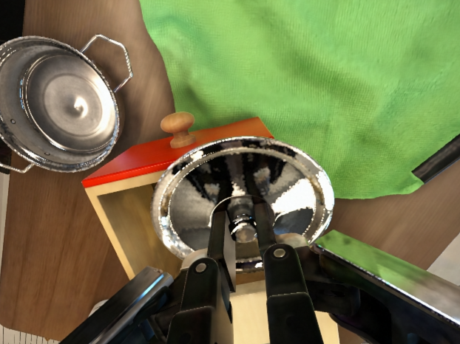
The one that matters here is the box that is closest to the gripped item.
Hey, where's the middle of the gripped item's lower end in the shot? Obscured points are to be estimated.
(242,215)
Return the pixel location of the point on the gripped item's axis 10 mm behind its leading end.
(243,228)
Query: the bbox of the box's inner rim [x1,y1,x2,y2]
[96, 157, 296, 326]
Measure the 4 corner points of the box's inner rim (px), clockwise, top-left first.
(96,195), (268,157), (296,303), (160,326)
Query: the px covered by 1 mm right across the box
1.5
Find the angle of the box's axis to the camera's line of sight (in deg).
39 degrees
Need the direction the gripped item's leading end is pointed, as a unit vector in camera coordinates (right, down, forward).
[-0.04, -0.57, 0.82]
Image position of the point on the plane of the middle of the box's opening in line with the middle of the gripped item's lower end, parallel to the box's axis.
(241,205)
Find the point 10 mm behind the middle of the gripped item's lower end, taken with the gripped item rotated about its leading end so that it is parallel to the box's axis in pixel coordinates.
(243,225)
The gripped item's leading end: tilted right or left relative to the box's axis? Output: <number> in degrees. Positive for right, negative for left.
-3
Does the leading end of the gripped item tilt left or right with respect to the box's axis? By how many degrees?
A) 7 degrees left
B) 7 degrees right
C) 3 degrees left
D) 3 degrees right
C
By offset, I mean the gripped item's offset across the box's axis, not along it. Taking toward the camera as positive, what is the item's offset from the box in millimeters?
37.6 mm
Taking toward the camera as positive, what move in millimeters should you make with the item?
-37.6 mm
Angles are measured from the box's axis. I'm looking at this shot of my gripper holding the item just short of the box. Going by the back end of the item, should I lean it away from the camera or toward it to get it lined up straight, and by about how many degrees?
Toward the camera, 13°
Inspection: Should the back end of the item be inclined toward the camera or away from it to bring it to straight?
The back end should be inclined 13° toward the camera.
